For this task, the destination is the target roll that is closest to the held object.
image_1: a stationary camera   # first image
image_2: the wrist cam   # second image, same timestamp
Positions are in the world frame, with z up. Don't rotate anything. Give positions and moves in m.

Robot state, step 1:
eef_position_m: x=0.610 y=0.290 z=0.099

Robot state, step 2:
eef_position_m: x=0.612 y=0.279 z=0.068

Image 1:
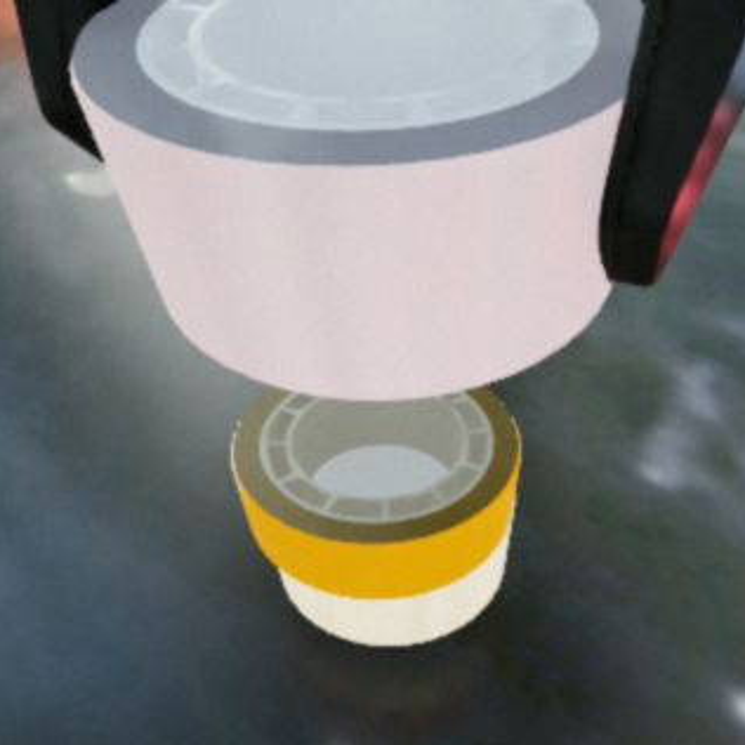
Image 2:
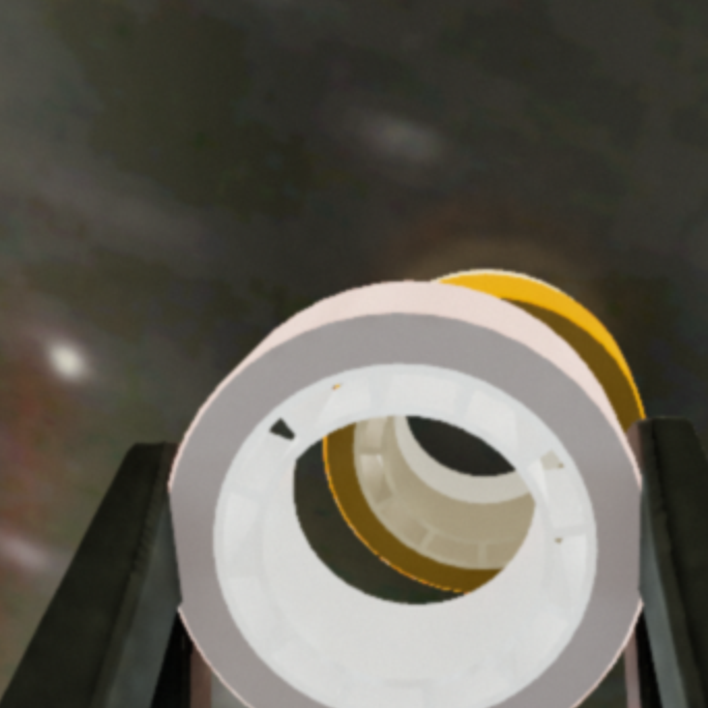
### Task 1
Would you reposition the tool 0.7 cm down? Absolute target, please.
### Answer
x=0.612 y=0.279 z=0.061
